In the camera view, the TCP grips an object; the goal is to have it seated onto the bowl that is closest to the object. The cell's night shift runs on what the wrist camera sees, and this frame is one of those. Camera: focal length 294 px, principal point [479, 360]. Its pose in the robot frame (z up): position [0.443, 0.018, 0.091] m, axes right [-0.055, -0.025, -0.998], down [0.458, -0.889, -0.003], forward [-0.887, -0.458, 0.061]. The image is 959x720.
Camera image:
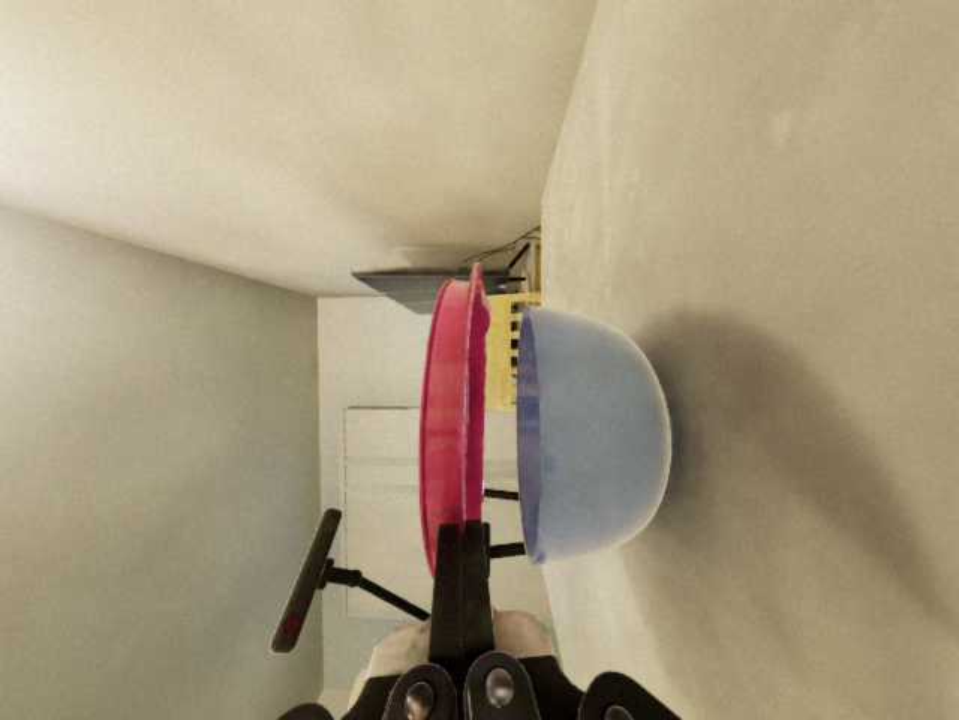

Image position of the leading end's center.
[489, 416]
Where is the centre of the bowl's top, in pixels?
[523, 423]
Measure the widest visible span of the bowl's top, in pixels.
259 px
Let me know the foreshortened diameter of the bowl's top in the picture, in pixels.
24 px
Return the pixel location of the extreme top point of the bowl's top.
[521, 313]
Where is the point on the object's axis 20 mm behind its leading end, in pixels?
[456, 416]
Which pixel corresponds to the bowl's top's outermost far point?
[516, 422]
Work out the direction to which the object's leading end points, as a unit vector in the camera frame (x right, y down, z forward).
[1.00, 0.01, -0.06]
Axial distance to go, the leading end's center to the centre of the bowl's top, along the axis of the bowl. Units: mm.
21.4 mm
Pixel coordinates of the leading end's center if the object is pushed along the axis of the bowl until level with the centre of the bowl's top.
[525, 417]
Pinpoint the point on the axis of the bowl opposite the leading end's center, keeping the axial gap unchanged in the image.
[490, 423]
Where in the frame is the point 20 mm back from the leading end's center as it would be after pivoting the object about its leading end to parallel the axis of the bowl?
[456, 416]
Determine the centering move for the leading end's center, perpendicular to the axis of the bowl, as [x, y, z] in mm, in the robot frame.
[-10.0, -13.1, 0.0]
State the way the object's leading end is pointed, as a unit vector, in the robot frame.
[0.00, 0.00, -1.00]
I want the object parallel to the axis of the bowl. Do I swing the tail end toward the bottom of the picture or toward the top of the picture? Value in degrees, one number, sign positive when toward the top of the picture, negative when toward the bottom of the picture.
0
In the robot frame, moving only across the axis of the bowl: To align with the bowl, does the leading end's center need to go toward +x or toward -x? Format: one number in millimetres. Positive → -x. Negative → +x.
10.0
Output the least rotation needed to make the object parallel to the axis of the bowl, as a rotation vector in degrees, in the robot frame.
[0, 0, 0]
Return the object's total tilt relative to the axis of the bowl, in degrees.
0°
